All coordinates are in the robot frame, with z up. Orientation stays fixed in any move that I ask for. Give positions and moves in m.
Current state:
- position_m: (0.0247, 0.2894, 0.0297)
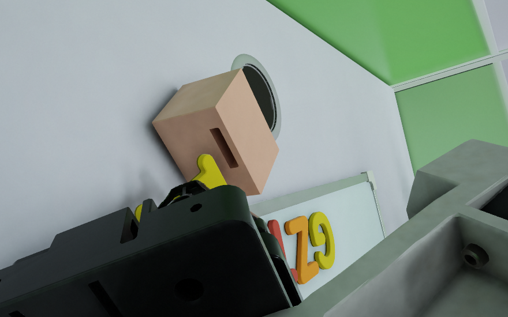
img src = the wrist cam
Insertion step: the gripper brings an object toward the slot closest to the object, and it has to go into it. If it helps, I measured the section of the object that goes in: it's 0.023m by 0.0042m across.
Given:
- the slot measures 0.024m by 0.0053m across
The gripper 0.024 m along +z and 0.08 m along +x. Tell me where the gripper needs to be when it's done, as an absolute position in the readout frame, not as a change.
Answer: (0.1047, 0.2894, 0.0537)
